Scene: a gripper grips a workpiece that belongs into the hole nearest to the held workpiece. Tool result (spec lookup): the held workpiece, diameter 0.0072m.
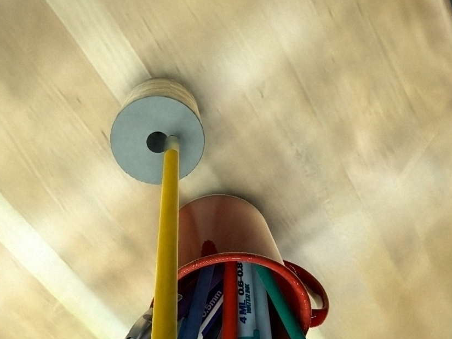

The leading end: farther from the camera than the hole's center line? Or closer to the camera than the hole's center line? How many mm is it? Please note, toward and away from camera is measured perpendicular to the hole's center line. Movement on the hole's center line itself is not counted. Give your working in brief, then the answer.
Leading end at (172, 139), hole at (157, 142)
Gap along the axis ≈ 3.3 mm
Pushed straight in, it lands at (172, 137)
Its miss has a component of 5.3 px closer to the camera
Scale that way ≈ 1.83 px/mm
Offset = 5.3 / 1.83 = 2.9 mm
Final answer: 2.9 mm closer
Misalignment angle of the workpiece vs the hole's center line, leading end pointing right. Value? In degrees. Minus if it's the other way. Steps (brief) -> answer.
Leading end at (172, 139)
50 mm back along its center line: (169, 202)
If it were straight, that would be at (172, 180)
The difference has a component of 1.7 px left
At about 2.52 px/mm, that's 1.7 / 2.52 = 0.7 mm
Its tail end leans asin(0.7 / 50) = 1° that way, so its leading end points right
Final answer: +1
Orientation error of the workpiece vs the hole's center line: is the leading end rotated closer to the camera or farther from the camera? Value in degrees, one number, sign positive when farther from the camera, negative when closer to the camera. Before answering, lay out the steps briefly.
Leading end at (172, 139)
50 mm back along its center line: (169, 202)
If it were straight, that would be at (172, 180)
The difference has a component of 23.1 px farther from the camera
At about 2.26 px/mm, that's 23.1 / 2.26 = 10.2 mm
Its tail end leans asin(10.2 / 50) = 12° that way, so its leading end points closer to the camera
Final answer: -12
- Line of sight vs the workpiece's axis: 30 degrees
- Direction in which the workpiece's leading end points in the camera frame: [-0.03, -0.56, 0.83]
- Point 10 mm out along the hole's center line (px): (157, 148)
